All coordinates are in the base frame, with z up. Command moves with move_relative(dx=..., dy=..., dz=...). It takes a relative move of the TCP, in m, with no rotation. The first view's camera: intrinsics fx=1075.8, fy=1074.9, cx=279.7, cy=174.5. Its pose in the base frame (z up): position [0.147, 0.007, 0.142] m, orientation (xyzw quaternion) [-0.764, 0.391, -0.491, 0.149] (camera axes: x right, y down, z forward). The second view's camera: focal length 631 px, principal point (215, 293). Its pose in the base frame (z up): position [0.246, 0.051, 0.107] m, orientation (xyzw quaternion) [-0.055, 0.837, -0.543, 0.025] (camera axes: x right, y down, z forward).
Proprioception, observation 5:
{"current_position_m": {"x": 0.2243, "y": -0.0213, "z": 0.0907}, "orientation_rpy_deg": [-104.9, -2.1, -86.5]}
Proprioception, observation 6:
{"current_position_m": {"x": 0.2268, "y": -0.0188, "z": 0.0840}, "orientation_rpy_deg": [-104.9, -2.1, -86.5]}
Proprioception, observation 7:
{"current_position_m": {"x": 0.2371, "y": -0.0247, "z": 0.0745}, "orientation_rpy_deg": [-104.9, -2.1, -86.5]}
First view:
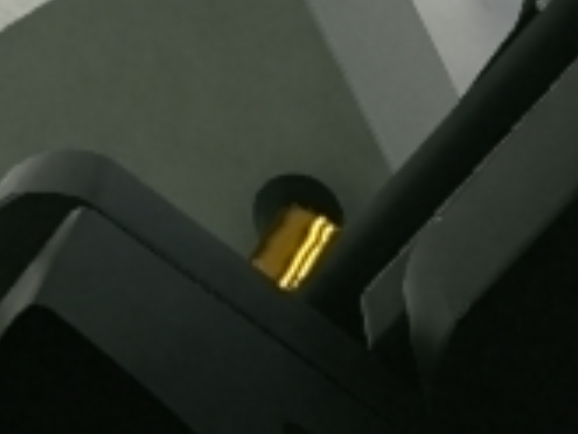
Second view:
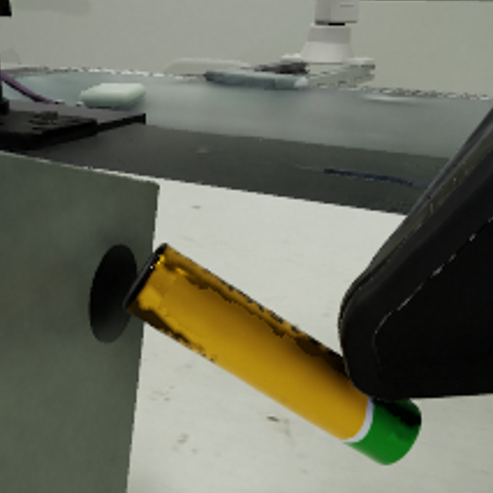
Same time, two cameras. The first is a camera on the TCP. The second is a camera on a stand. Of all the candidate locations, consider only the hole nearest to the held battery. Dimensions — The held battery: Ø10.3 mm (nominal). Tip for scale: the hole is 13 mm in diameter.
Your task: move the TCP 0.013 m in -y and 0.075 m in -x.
move_relative(dx=-0.0750, dy=-0.0130, dz=0.0000)
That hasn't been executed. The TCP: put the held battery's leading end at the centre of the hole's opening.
move_relative(dx=0.0032, dy=0.0015, dz=-0.0024)
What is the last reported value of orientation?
[-104.9, -2.1, -86.5]
